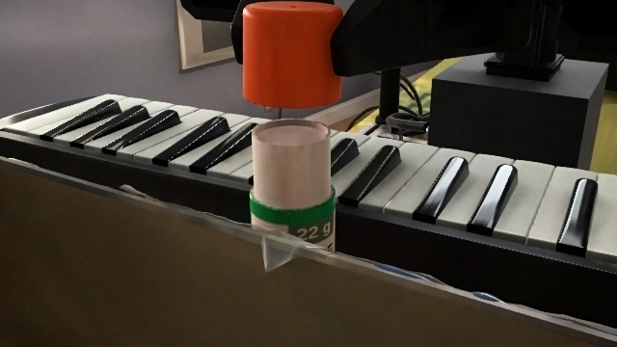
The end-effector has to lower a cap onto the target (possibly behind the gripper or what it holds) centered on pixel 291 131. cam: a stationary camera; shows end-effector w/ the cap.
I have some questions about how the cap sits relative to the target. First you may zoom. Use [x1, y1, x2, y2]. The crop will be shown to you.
[170, 0, 440, 270]
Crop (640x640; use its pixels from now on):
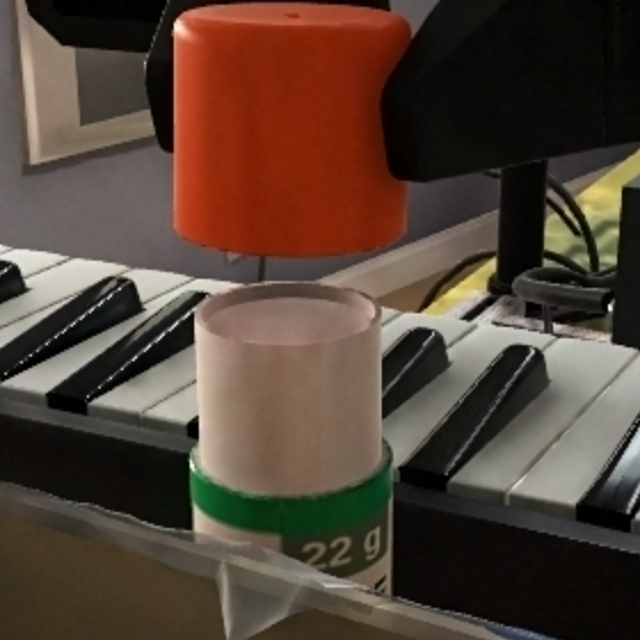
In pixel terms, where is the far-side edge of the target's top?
(287, 280)
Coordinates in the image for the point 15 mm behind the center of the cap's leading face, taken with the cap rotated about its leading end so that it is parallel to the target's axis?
(288, 94)
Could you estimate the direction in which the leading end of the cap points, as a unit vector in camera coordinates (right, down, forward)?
[-0.02, 0.94, 0.35]
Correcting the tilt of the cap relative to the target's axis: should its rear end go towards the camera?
Yes
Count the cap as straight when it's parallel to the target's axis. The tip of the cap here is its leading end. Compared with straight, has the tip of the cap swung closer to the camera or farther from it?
closer
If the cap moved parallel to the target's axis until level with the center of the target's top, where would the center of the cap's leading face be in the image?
(292, 342)
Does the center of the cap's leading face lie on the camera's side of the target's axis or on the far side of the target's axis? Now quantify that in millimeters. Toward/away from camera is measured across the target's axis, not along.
10.5 mm to the camera's side
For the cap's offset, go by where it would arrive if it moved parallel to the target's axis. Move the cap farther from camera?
Yes
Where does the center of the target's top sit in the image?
(288, 311)
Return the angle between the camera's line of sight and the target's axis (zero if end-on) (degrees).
70
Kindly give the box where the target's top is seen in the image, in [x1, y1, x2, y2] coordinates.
[194, 280, 381, 345]
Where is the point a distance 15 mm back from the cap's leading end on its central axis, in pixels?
(292, 92)
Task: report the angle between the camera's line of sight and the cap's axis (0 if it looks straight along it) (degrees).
76
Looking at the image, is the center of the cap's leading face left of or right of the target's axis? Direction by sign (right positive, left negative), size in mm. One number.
+0.5
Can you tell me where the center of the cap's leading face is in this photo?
(290, 228)
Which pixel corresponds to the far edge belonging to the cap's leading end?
(289, 202)
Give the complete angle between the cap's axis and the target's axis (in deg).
3
